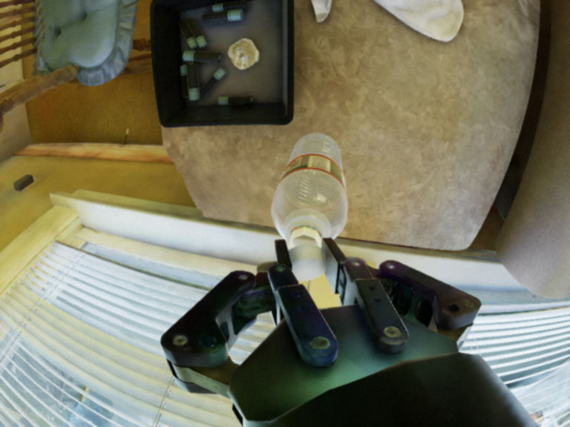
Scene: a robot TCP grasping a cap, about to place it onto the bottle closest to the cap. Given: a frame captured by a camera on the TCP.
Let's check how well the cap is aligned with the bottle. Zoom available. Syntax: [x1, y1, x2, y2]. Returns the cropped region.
[260, 210, 360, 310]
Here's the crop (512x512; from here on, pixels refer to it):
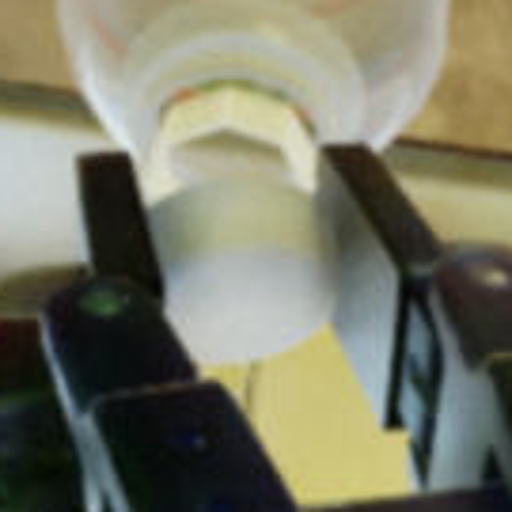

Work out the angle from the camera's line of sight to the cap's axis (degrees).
54

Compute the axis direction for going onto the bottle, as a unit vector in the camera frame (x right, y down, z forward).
[0.15, -0.53, 0.83]

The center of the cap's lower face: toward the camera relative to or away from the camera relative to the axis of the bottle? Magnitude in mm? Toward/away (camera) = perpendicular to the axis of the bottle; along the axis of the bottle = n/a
3.5 mm away

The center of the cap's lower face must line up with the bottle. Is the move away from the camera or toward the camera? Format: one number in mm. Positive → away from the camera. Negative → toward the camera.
-3.5

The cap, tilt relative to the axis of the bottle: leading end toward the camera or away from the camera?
Toward

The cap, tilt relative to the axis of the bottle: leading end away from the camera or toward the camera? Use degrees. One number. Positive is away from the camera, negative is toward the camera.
-11

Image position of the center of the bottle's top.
(229, 187)

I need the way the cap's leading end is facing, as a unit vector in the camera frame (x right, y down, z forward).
[-0.09, -0.69, 0.72]

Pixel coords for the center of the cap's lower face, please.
(226, 244)

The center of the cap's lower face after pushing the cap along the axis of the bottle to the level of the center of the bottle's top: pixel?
(231, 208)

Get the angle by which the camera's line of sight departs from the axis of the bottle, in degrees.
40

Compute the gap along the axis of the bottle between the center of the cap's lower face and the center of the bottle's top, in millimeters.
7.3

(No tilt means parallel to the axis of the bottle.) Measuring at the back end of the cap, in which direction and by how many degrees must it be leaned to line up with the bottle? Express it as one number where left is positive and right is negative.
+14°

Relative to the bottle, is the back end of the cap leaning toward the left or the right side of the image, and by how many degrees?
Toward the right side, 14 degrees
